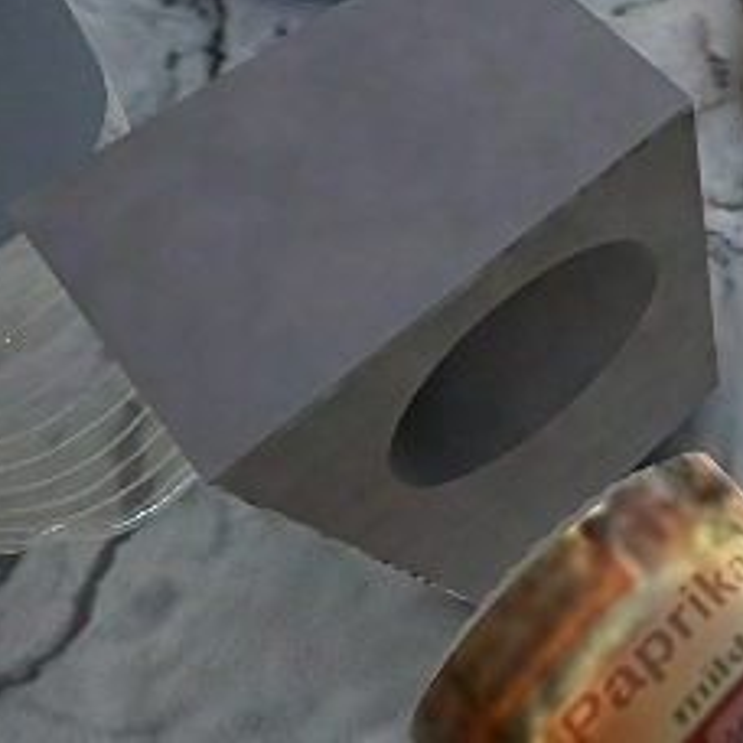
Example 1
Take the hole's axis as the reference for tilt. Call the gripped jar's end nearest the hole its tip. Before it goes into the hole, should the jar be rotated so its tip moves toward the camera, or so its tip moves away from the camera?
It should be rotated so its tip moves toward the camera.
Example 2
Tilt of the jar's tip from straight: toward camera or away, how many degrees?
Away, 3°
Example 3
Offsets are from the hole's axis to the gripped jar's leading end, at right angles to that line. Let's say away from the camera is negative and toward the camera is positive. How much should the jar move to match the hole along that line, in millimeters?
-5.7 mm
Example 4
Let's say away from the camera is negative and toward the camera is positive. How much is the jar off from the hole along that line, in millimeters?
+5.7 mm
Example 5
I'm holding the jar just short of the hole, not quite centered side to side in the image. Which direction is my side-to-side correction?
Rightward.
